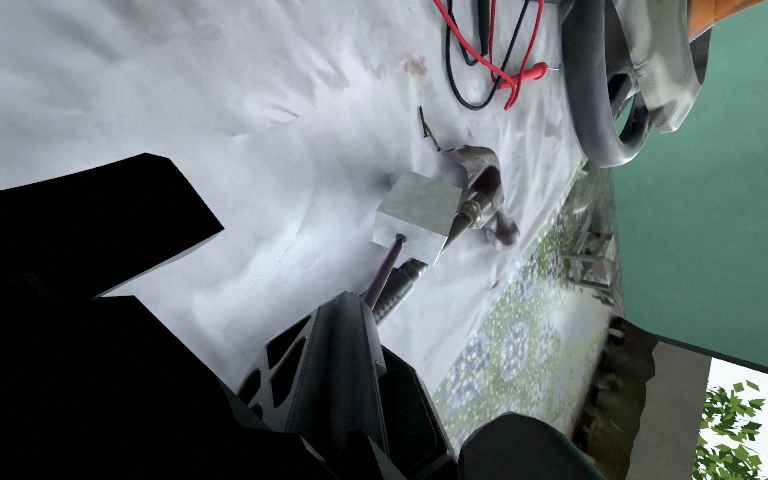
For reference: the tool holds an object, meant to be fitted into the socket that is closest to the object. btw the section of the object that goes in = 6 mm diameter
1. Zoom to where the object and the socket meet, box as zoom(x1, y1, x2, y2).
zoom(340, 210, 440, 310)
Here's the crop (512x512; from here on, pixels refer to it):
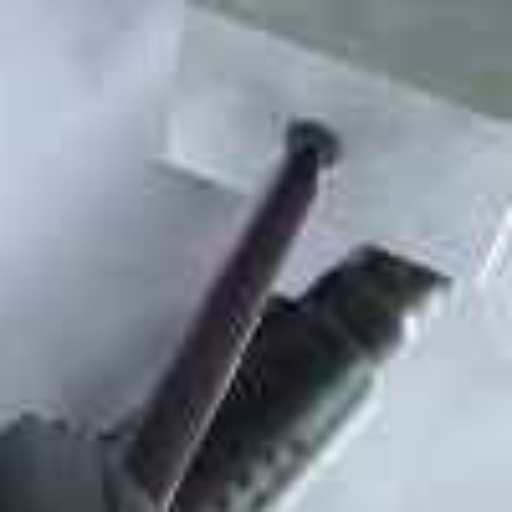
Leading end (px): [307, 152]
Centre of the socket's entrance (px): [312, 144]
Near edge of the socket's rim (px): [322, 124]
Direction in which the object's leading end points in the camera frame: [0.39, -0.68, 0.62]
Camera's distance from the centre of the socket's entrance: 12.3 cm
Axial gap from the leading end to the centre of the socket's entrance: 1 mm
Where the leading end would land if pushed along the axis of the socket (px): [311, 145]
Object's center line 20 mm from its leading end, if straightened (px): [235, 290]
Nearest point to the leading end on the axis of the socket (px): [308, 151]

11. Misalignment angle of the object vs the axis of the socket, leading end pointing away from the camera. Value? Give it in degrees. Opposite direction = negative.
-3.4

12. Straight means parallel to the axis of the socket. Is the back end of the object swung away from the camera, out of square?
Yes

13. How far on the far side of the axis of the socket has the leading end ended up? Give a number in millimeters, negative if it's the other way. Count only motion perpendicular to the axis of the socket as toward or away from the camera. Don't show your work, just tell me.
0

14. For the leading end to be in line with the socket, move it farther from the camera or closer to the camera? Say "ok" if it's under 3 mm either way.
ok
